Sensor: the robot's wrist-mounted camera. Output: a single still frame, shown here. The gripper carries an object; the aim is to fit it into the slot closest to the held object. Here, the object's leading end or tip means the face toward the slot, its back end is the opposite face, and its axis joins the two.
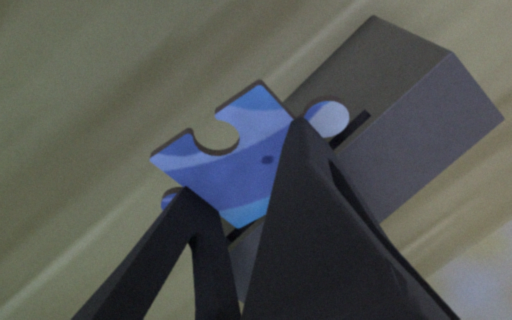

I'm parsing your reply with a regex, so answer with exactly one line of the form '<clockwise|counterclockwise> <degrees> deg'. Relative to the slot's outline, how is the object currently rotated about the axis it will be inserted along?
clockwise 15 deg
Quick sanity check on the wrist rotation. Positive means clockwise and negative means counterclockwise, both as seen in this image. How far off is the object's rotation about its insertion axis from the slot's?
15°
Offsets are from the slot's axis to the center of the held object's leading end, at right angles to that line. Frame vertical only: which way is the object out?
Toward the bottom
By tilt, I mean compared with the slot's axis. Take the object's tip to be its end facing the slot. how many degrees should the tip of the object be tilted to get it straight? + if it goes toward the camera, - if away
+9°
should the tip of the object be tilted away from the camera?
no
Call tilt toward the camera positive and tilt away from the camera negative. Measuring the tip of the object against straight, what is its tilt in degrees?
-9°
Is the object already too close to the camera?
Yes
